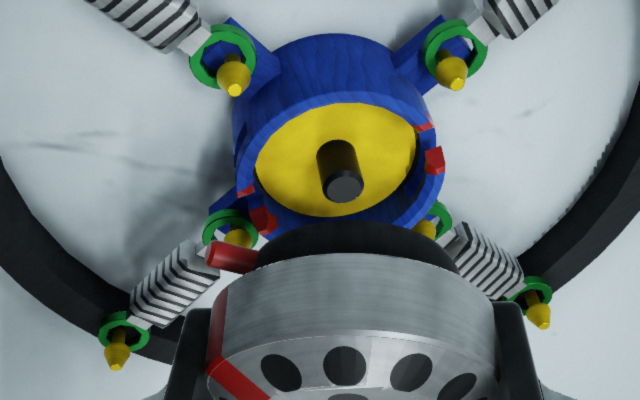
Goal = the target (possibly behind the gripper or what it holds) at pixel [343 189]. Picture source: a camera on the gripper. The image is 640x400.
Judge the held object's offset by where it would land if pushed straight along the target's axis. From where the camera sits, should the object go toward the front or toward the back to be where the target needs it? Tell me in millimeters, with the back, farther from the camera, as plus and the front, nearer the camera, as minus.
+9.3 mm
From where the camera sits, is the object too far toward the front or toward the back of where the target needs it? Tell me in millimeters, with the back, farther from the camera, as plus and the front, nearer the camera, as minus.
-9.3 mm
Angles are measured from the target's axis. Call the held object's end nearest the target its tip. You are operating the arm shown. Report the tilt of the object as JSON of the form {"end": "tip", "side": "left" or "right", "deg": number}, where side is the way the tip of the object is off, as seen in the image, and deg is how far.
{"end": "tip", "side": "right", "deg": 11}
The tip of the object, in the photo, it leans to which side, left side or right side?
right
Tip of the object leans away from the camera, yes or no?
No
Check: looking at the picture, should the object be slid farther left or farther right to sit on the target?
Farther right
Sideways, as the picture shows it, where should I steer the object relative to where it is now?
Further right
